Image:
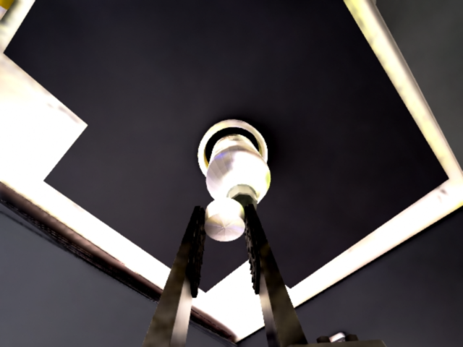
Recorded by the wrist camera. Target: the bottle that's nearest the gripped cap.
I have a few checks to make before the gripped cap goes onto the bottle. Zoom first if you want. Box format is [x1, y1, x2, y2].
[160, 160, 280, 280]
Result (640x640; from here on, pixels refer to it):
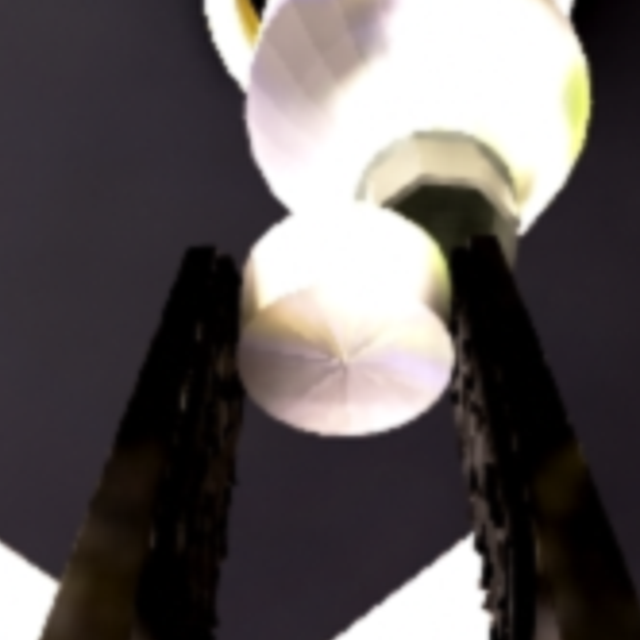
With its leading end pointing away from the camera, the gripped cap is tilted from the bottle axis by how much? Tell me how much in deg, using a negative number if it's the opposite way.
-12
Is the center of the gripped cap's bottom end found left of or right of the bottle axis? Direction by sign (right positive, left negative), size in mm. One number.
-14.4
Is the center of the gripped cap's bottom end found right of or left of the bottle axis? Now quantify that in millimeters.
14.4 mm left
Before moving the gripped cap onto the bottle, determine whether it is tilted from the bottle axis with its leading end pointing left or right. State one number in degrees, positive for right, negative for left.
2
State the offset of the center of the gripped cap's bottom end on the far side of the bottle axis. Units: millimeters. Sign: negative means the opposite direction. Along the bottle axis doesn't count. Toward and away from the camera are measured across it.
0.2
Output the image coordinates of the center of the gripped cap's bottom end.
(346, 274)
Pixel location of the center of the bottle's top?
(443, 243)
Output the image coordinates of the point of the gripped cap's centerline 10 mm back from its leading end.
(346, 326)
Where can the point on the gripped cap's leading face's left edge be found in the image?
(248, 281)
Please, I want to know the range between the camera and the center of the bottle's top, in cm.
15.3 cm
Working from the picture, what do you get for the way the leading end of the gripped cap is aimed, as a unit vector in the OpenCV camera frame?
[-0.02, -0.52, 0.85]
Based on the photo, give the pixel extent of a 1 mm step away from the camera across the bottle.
6.0
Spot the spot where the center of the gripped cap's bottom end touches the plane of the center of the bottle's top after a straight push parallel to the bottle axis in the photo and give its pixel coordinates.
(346, 253)
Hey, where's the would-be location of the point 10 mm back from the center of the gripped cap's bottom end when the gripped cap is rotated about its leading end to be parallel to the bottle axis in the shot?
(346, 313)
